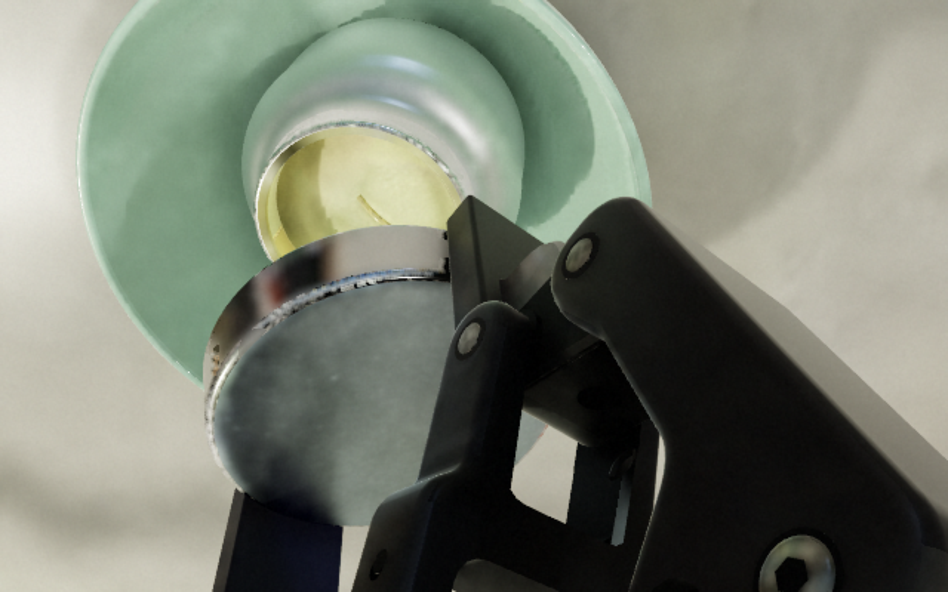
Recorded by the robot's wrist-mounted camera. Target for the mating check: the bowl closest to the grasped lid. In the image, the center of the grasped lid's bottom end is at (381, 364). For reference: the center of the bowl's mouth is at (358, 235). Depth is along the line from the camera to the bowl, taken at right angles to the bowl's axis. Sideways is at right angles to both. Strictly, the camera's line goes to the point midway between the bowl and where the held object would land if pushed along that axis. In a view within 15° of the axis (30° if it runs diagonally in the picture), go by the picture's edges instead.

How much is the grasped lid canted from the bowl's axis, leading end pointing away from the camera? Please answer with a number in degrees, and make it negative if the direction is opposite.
0
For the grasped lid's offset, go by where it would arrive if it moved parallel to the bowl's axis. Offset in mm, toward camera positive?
15.5 mm
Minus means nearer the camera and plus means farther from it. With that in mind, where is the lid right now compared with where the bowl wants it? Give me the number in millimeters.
-15.5 mm
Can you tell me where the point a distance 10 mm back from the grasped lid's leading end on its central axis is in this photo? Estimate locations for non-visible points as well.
(389, 402)
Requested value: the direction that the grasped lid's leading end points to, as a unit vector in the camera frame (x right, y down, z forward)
[-0.24, -0.62, 0.75]
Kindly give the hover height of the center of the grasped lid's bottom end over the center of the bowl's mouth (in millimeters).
67.9 mm
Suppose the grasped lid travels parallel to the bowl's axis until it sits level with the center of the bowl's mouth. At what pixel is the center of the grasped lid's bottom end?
(432, 208)
